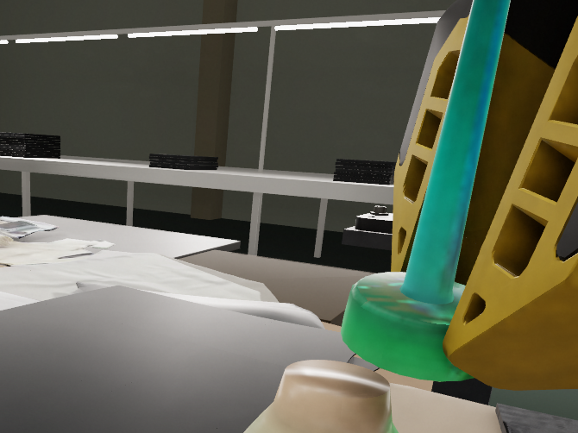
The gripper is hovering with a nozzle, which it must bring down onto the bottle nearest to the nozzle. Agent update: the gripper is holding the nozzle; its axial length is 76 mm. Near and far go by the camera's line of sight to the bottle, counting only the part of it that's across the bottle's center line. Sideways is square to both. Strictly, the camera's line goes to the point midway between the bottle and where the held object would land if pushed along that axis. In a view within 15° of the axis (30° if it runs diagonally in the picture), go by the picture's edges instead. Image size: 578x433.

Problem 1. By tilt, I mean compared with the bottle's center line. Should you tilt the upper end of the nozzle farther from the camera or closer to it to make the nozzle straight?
farther
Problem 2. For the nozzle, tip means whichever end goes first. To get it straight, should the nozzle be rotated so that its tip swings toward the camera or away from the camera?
Toward the camera
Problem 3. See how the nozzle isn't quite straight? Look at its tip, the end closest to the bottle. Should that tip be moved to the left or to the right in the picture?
Right
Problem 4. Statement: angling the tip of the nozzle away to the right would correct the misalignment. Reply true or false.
true
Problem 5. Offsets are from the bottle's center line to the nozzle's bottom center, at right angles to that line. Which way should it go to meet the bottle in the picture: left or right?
Left
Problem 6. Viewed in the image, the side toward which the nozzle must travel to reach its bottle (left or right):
Left
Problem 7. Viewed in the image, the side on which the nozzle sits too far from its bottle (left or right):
Right
